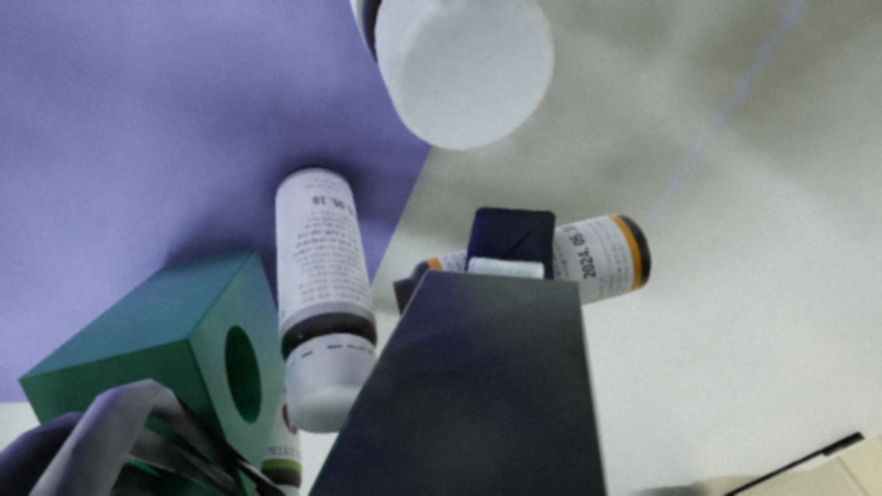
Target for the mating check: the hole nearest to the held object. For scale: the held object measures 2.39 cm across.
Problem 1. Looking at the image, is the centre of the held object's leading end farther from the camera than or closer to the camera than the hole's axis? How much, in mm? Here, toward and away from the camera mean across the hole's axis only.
farther, 1.6 mm
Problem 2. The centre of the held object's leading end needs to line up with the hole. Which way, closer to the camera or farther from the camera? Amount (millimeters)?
closer, 1.6 mm
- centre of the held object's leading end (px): (398, 309)
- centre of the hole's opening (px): (244, 373)
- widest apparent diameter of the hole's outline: 99 px
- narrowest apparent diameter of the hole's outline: 33 px
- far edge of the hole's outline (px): (258, 368)
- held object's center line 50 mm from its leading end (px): (567, 266)
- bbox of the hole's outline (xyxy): [225, 325, 261, 423]
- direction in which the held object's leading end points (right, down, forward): [-0.97, 0.23, -0.12]
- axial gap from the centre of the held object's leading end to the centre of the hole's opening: 43.0 mm
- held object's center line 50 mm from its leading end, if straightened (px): (568, 267)
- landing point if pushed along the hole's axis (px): (241, 348)
